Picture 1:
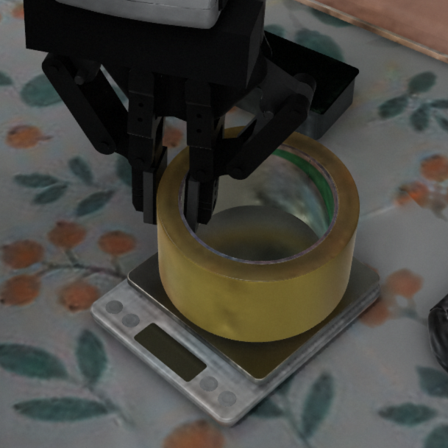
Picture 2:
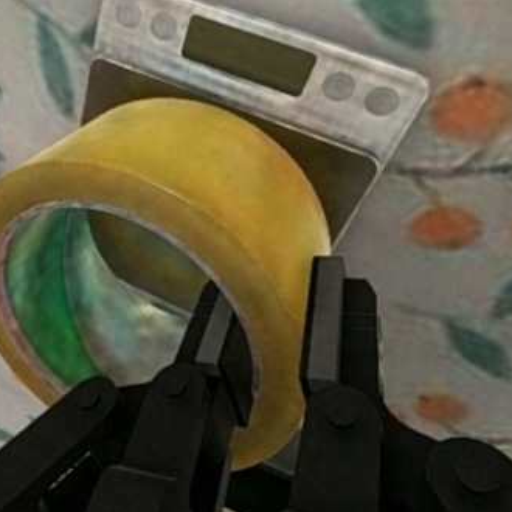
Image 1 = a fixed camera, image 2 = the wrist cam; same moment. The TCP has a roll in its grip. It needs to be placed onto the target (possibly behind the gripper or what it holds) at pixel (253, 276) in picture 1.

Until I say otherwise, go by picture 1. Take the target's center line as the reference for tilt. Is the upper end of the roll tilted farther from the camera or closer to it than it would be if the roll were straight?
closer
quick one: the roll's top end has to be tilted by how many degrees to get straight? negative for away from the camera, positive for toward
-5°
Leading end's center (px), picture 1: [254, 261]
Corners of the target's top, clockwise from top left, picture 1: [122, 275], [249, 183], [384, 276], [259, 384]
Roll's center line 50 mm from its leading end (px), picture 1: [258, 201]
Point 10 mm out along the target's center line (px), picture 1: [254, 263]
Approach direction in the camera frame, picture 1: [-0.04, 0.72, 0.70]
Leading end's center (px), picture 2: [178, 234]
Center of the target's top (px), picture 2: [188, 216]
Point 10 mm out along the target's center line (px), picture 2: [179, 231]
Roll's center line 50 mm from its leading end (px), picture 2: [113, 328]
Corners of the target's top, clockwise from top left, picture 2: [90, 50], [389, 161], [268, 351], [59, 251]
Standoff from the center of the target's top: 11 mm
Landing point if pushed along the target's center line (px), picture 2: [188, 217]
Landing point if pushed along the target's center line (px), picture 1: [254, 275]
